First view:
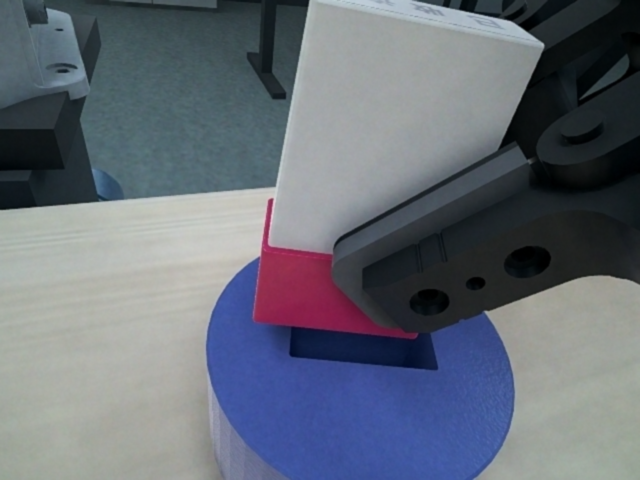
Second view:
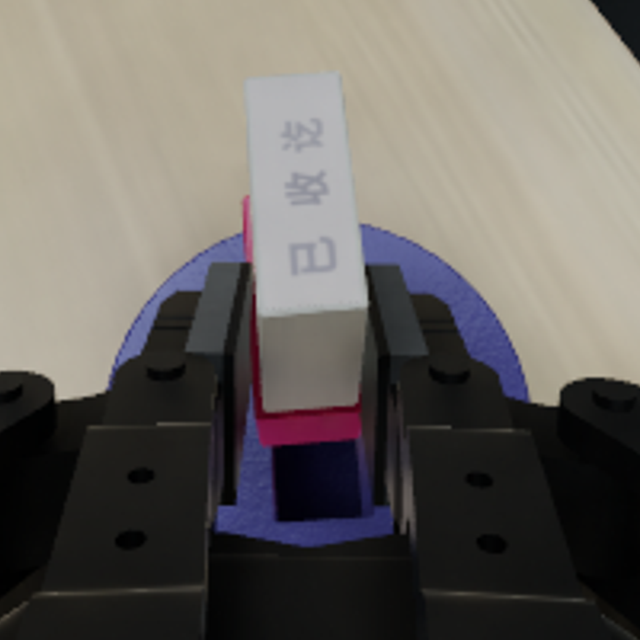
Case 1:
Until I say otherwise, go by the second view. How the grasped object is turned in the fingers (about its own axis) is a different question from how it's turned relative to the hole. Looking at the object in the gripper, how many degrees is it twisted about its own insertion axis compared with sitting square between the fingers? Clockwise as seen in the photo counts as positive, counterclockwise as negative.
-5°

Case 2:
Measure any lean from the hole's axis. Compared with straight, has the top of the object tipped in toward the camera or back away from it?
It has tipped 2 degrees in toward the camera.

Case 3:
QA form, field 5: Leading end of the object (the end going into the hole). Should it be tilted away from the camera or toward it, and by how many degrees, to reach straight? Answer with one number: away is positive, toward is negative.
-2°

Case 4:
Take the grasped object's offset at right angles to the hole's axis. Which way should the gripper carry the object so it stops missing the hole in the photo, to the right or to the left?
It should carry it to the right.

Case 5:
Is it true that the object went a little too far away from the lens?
Yes
